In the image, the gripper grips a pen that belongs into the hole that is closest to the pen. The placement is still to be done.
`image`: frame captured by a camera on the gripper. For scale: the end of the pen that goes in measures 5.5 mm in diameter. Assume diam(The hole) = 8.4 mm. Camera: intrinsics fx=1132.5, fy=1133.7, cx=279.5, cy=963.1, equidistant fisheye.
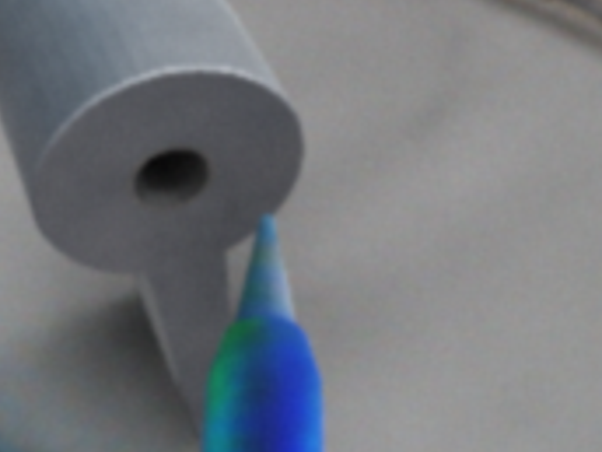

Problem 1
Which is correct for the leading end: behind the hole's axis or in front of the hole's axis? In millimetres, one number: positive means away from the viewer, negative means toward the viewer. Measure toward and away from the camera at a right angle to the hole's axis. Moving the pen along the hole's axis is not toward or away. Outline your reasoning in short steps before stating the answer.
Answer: Leading end at x=266, y=219, hole at x=171, y=178
Gap along the axis ≈ 8.3 mm
Pushed straight in, it lands at x=242, y=174
Its miss has a component of 24.6 px away from the viewer
Scale that way ≈ 6.27 px/mm
Offset = 24.6 / 6.27 = 3.9 mm
So: +3.9
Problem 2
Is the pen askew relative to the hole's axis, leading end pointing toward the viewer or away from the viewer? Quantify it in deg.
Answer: away, 5 degrees
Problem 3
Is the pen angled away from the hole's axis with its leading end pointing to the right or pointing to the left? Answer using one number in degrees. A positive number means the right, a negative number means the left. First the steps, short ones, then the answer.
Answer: Leading end at x=266, y=219
20 mm back along its center line: x=264, y=355
If it were straight, that would be at x=331, y=348
The difference has a component of 64.5 px to the left
At about 10.22 px/mm, that's 64.5 / 10.22 = 6.3 mm
Its rear end leans asin(6.3 / 20) = 18° that way, so its leading end points to the right
So: +18
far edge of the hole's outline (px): x=184, y=202
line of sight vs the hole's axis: 43 degrees
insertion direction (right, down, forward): [-0.32, -0.94, 0.14]
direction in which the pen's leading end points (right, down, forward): [0.01, -0.99, 0.15]
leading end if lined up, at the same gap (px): x=193, y=224
